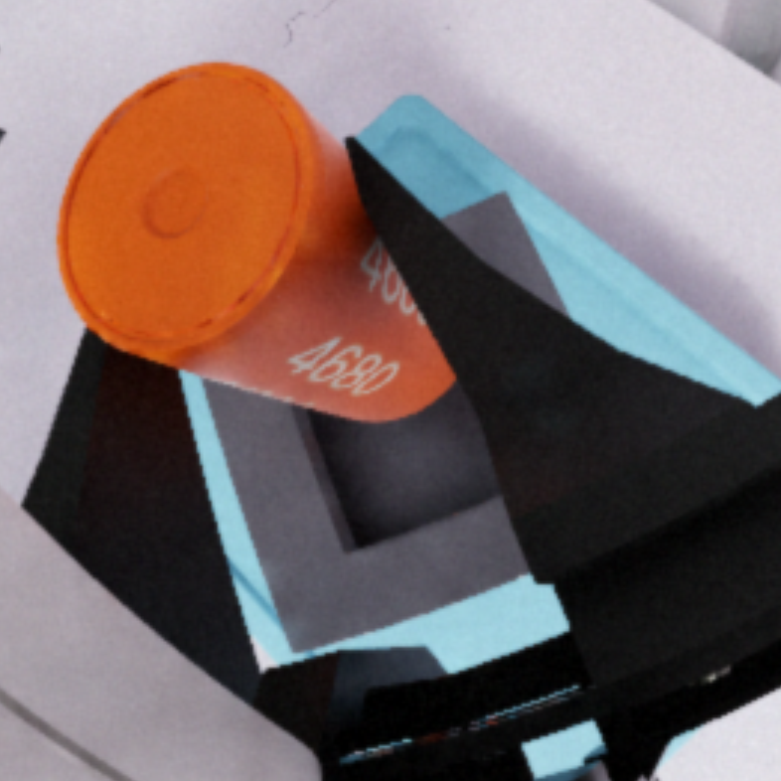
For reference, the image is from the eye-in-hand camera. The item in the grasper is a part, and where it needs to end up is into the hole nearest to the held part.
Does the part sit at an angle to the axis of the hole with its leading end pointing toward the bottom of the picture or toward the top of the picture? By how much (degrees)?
1° up
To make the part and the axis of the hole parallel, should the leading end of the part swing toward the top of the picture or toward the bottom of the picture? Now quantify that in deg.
1° down
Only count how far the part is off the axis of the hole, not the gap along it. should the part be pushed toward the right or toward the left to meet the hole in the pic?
toward the right
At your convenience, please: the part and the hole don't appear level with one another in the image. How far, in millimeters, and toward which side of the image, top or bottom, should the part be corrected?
Toward the bottom, 22 mm
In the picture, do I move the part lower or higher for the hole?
Move it lower in the picture.
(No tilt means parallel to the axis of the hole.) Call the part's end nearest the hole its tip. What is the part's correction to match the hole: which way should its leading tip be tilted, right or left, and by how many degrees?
Left, 12 degrees
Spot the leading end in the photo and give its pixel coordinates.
(379,322)
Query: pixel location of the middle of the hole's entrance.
(407,420)
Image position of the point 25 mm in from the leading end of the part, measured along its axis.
(333,296)
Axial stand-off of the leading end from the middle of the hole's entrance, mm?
Unclear when looking along the axis: probably 0 to 16 mm. A look from the side would settle it.
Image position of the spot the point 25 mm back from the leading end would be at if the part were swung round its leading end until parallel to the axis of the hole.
(357,292)
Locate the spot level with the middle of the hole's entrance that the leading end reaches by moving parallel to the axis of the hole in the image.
(388,334)
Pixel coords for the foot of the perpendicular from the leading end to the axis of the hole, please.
(399,413)
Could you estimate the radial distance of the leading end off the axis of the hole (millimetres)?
22
